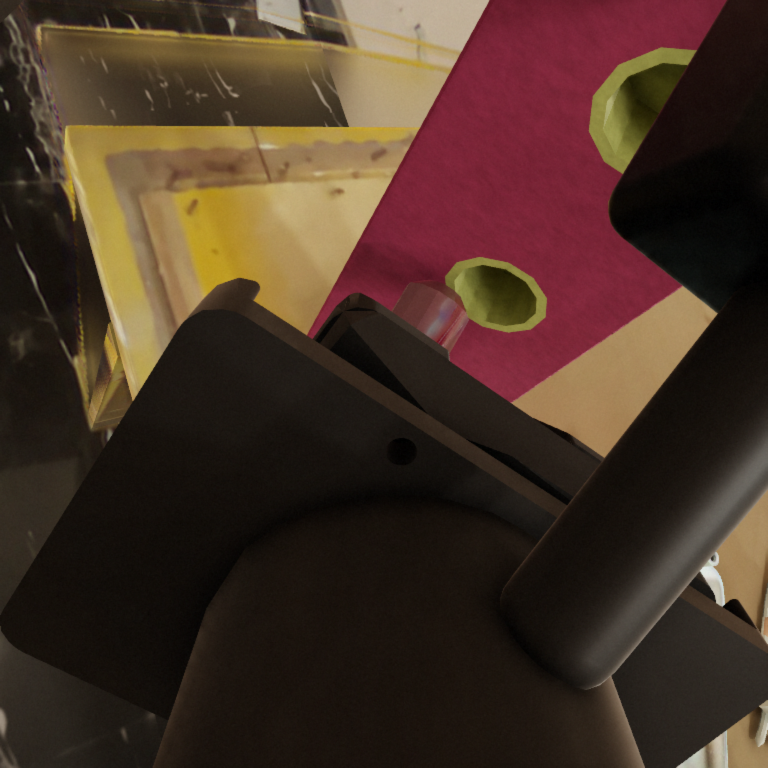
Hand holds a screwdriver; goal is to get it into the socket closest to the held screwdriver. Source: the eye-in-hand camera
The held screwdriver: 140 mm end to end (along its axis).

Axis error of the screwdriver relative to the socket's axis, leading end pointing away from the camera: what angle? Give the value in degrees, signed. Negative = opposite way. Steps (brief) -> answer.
If it were straight, the screwdriver would be seen about 52° from end-on
It's seen about 72° from end-on
Its rear end leans 72 - 52 = 20° away from the camera, so its leading end points towards the camera
Answer: -20
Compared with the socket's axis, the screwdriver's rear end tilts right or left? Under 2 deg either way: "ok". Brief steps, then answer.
Leading end at (444, 291)
10 mm back along its center line: (427, 320)
If it were straight, that would be at (432, 316)
The difference has a component of 3.4 px left
At about 3.46 px/mm, that's 3.4 / 3.46 = 1.0 mm
Its rear end leans asin(1.0 / 10) = 6° that way, so its leading end points right
Answer: left
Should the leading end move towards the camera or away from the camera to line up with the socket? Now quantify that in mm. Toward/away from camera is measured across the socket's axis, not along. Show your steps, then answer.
Leading end at (444, 291), socket at (494, 296)
Gap along the axis ≈ 7.4 mm
Pushed straight in, it lands at (453, 273)
Its miss has a component of 4.2 px towards the camera
Scale that way ≈ 2.15 px/mm
Offset = 4.2 / 2.15 = 2.0 mm
Answer: 2.0 mm away
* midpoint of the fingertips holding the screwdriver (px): (395, 376)
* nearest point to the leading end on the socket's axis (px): (486, 315)
